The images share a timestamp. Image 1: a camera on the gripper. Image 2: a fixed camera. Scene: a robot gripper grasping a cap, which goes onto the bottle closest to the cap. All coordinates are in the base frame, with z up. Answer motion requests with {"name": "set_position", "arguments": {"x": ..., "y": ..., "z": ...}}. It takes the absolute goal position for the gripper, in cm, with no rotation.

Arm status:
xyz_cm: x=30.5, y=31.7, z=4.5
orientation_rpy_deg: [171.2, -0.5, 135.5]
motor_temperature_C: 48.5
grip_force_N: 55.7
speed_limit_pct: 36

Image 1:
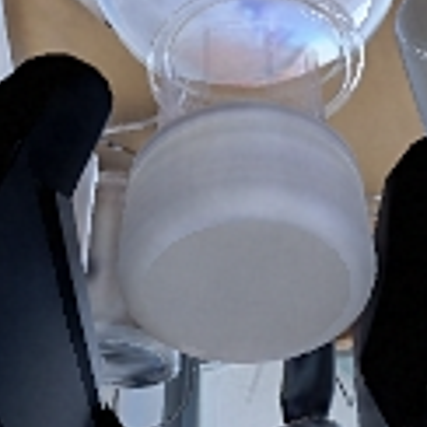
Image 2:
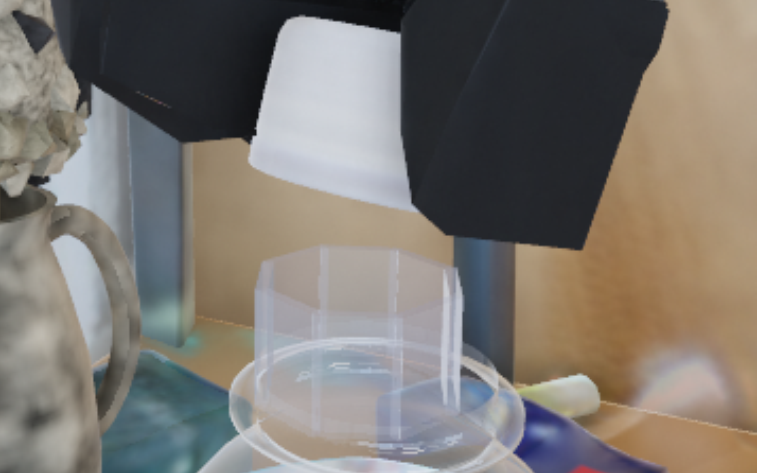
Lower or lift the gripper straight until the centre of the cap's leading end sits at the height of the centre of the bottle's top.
{"name": "set_position", "arguments": {"x": 30.5, "y": 31.7, "z": 3.5}}
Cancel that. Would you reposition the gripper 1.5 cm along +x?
{"name": "set_position", "arguments": {"x": 32.0, "y": 31.7, "z": 4.5}}
